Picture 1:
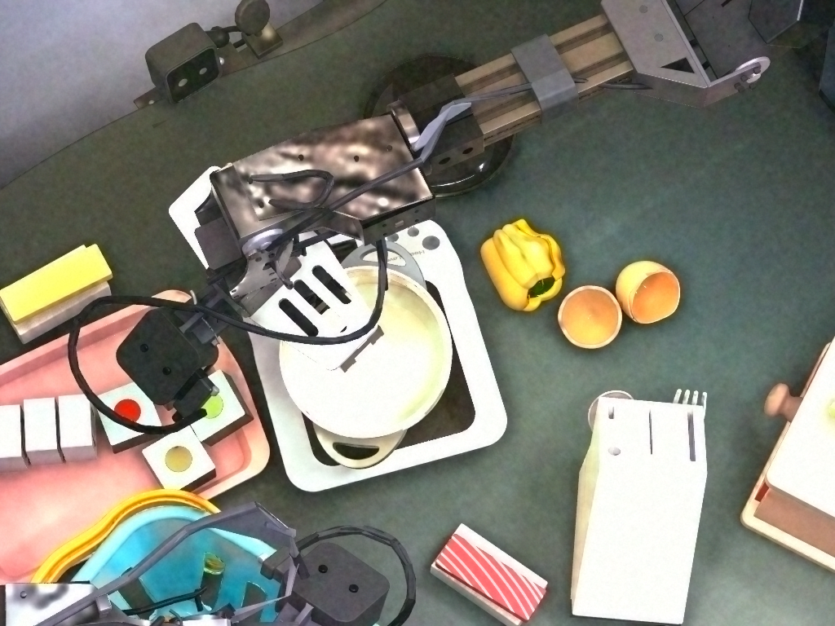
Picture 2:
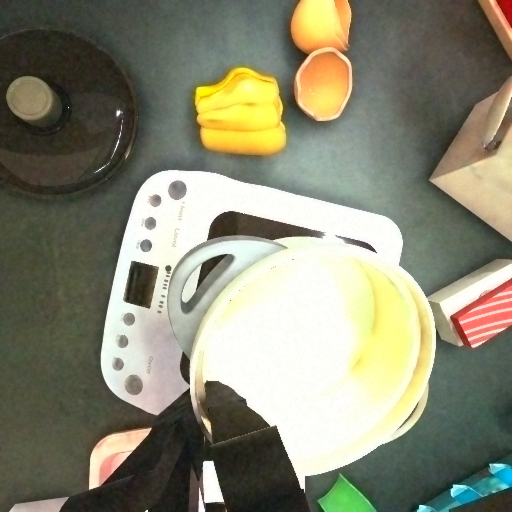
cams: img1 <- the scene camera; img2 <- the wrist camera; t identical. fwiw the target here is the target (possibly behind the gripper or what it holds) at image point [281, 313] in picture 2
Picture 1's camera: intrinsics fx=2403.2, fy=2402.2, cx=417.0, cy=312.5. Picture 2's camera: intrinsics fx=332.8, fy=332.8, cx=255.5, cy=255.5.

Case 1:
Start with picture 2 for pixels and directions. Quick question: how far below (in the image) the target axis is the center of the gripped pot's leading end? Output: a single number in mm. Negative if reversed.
-0.9
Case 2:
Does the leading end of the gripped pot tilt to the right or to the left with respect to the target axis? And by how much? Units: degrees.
Left, 6°
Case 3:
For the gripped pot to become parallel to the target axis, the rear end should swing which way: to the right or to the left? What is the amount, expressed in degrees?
Left, 6°
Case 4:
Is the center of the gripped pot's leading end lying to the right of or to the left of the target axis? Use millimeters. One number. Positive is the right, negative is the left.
-0.9
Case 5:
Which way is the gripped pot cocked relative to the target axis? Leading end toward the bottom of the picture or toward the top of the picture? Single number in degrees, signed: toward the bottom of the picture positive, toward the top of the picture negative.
-14
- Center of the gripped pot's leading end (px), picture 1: (377,361)
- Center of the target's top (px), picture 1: (376,370)
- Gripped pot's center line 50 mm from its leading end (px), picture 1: (365,352)
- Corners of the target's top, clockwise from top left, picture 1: (238,303), (455,247), (516,438), (293,498)
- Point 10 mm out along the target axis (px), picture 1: (376,365)
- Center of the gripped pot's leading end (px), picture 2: (285,317)
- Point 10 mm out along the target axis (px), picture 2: (284,316)
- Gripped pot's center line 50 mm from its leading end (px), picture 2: (316,364)
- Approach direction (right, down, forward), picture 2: [-0.11, -0.02, 0.99]
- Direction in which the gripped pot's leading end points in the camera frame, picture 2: [-0.21, -0.26, 0.94]
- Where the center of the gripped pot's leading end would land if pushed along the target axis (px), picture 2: (280,312)
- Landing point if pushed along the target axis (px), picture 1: (376,368)
